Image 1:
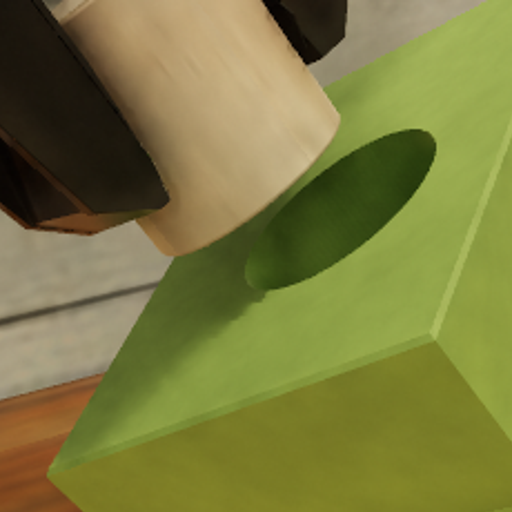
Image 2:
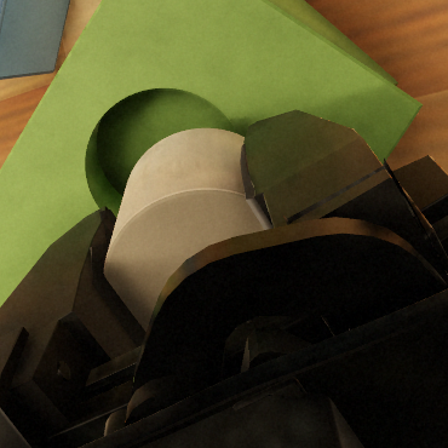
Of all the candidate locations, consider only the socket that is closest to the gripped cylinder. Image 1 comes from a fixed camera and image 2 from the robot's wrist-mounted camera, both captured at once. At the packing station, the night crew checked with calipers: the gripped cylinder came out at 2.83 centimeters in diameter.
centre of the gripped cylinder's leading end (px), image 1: (250, 185)
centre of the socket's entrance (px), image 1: (337, 208)
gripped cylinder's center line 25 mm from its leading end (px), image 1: (122, 13)
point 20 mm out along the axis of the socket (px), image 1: (239, 77)
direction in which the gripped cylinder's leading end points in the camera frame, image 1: [0.56, 0.68, 0.47]
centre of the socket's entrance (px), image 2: (164, 167)
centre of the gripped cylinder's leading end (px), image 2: (205, 205)
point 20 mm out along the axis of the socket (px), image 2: (160, 200)
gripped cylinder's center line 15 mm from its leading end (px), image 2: (205, 241)
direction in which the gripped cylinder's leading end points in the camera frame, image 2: [0.01, -0.22, 0.98]
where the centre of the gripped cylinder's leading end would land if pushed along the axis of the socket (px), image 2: (204, 192)
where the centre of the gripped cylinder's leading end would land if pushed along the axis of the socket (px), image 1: (286, 231)
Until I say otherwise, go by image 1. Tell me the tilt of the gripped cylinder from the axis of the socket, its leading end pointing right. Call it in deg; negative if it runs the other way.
-2
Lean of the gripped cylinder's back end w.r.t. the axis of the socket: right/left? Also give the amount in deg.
right, 2 degrees
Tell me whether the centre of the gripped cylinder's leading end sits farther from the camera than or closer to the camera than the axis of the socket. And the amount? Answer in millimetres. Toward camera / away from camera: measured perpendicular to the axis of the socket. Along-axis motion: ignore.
farther, 5.4 mm
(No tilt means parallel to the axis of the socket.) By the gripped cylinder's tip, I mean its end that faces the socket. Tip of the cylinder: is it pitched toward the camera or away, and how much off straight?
Toward, 4°
